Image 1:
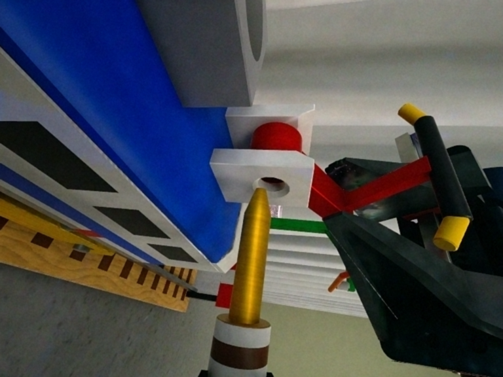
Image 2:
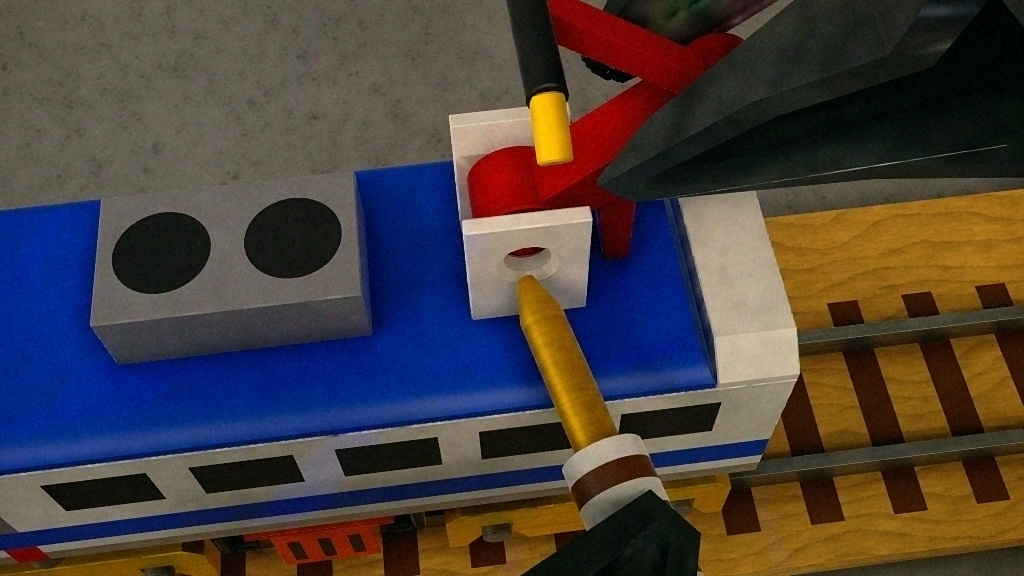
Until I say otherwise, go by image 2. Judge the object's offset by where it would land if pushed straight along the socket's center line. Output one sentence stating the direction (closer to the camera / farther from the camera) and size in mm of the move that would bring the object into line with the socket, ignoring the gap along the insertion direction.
Move it 2.9 mm closer to the camera.
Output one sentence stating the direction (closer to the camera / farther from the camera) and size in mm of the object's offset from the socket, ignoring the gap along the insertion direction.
The object is 2.9 mm farther from the camera.
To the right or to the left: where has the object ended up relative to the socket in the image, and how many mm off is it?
To the left, 1.0 mm
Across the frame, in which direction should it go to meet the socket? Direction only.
right
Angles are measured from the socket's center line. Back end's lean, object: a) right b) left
a
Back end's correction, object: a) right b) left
b
